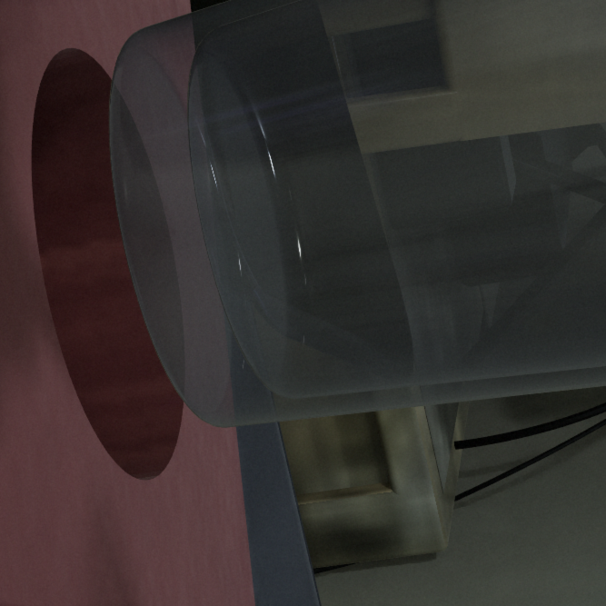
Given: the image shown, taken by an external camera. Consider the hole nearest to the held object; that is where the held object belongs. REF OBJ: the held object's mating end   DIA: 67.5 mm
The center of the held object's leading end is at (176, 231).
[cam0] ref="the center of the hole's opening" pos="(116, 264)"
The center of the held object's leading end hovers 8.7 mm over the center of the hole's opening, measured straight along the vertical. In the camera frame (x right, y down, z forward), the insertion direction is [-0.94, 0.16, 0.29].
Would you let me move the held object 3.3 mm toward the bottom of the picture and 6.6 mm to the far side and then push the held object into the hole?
Not yet. That move goes the wrong way. Shift the held object 3.3 mm toward the bottom of the picture and 6.6 mm to the near side. Then slide it straight in.
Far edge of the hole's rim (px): (173, 252)
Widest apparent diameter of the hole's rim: 436 px
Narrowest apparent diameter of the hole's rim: 132 px
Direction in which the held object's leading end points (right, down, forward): [-0.94, 0.18, 0.29]
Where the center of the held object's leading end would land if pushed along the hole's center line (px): (124, 241)
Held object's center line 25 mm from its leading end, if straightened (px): (328, 201)
